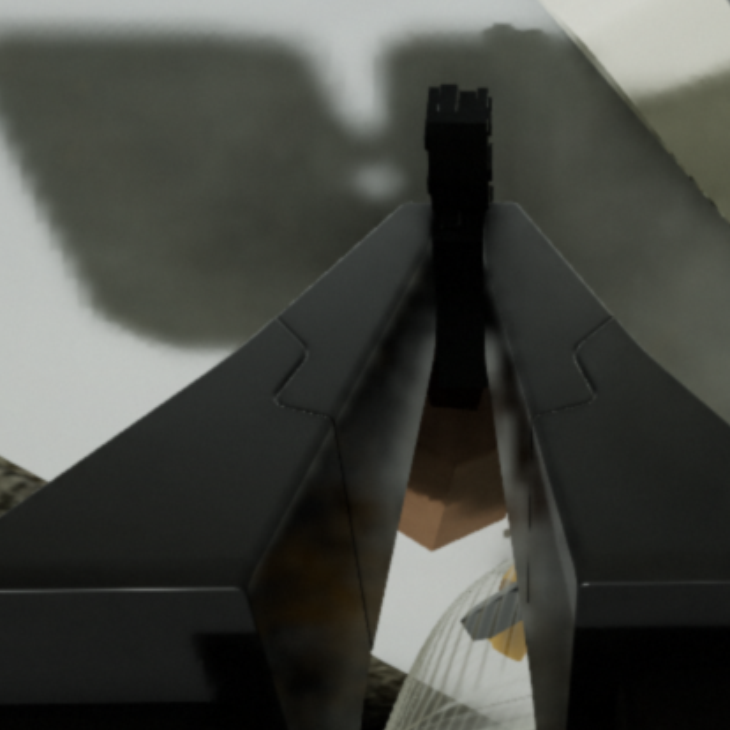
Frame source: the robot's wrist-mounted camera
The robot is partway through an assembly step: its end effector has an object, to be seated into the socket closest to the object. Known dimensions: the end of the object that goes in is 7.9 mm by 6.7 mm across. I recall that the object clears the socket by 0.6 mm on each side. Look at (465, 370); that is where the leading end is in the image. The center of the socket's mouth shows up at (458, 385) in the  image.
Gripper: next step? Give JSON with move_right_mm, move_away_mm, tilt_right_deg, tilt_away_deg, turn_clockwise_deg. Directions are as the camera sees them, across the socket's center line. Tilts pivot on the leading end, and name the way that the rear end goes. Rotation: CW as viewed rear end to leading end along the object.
{"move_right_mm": -0.4, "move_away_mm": 1.7, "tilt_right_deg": 11, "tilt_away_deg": -3, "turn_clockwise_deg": -1}
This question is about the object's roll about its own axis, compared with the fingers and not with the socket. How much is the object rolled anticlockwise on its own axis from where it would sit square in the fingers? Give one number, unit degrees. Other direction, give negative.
0
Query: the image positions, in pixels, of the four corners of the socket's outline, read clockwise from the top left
(429, 360), (489, 366), (489, 411), (426, 405)
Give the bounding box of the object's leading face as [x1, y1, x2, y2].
[439, 351, 491, 389]
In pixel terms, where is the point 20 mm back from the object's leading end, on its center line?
(461, 268)
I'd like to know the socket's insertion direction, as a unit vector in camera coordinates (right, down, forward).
[-0.21, 0.64, 0.74]
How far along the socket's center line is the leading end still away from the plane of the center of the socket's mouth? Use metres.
0.0065 m
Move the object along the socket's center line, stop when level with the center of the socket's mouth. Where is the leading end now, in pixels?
(459, 395)
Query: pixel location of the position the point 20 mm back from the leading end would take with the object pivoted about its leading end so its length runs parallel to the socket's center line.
(489, 279)
